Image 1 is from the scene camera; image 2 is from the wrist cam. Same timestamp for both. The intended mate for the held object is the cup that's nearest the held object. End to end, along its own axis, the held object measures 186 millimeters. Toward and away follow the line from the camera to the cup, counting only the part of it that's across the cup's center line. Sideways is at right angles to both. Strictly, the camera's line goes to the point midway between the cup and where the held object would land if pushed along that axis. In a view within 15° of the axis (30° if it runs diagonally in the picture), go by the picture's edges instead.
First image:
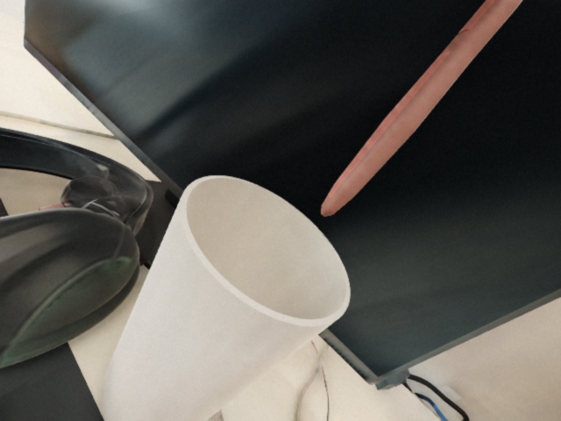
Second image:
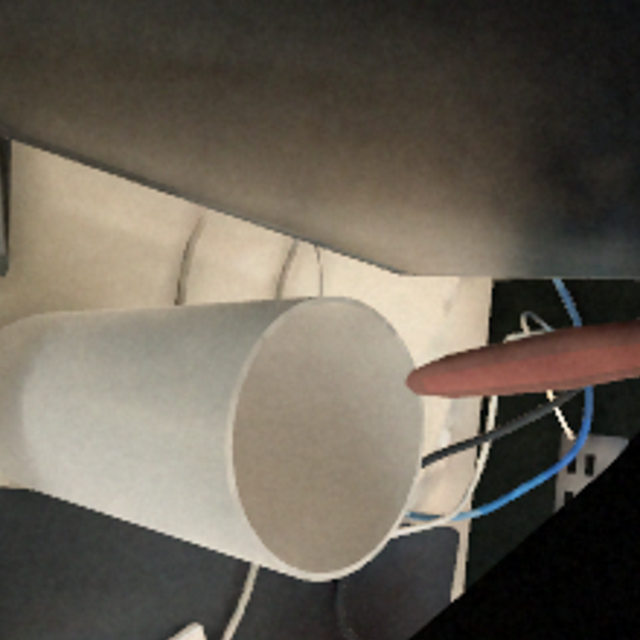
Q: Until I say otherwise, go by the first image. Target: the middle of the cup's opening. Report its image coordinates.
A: (275, 230)
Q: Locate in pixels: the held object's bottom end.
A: (322, 215)
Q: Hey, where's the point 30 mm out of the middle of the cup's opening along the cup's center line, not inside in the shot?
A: (321, 169)
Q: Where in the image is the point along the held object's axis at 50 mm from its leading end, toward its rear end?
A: (406, 116)
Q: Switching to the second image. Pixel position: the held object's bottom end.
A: (407, 383)
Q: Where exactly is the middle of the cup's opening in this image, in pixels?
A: (339, 439)
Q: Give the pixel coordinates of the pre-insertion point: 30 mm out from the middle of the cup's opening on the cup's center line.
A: (431, 450)
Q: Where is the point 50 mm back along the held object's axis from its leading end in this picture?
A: (581, 356)
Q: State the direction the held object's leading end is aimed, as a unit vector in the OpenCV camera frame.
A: [-0.81, 0.10, 0.58]
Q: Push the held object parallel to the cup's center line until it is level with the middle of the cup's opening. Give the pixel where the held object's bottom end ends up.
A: (370, 381)
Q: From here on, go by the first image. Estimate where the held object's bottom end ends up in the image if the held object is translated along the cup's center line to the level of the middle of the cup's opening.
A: (305, 235)
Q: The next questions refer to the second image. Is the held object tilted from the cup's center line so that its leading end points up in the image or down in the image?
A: Down
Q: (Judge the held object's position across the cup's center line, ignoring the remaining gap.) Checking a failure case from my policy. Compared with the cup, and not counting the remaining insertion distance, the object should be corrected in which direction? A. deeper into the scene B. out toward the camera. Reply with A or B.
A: B
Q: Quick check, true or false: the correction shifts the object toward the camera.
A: True
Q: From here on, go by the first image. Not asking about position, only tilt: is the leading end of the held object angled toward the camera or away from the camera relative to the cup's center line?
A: Toward
